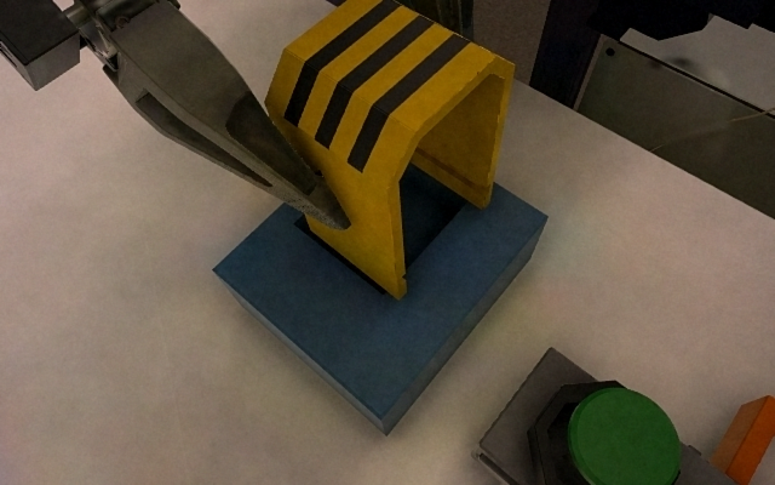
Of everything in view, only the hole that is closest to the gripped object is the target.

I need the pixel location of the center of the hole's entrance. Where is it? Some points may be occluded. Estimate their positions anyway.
(383, 209)

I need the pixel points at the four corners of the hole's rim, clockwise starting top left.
(293, 224), (384, 136), (473, 195), (383, 295)

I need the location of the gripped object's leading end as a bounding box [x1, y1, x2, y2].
[310, 144, 489, 300]

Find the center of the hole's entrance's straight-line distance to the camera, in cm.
23.6 cm

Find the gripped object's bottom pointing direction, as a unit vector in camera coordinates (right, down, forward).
[0.06, 0.49, 0.87]

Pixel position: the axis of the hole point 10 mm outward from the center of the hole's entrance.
(382, 197)

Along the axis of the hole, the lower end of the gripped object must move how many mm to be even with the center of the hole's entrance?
2.9 mm

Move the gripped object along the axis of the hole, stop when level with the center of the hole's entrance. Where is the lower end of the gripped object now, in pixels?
(400, 219)

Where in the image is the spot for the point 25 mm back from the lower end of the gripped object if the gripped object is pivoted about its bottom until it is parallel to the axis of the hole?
(398, 184)

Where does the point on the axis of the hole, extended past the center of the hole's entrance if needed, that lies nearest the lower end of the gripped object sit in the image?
(383, 206)

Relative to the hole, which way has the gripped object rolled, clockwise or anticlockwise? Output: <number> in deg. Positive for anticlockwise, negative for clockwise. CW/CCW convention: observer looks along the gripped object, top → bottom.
-1

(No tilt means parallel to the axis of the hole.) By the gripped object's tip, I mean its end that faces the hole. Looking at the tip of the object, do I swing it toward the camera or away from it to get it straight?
Away

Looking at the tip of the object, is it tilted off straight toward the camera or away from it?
Toward

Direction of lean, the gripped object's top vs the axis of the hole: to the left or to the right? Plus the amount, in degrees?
1° left

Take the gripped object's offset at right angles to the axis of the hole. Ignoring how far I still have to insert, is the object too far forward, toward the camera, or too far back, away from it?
It's too far forward.

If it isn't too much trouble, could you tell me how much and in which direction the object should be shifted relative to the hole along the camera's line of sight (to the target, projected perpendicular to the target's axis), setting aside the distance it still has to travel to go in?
5.8 mm away from the camera
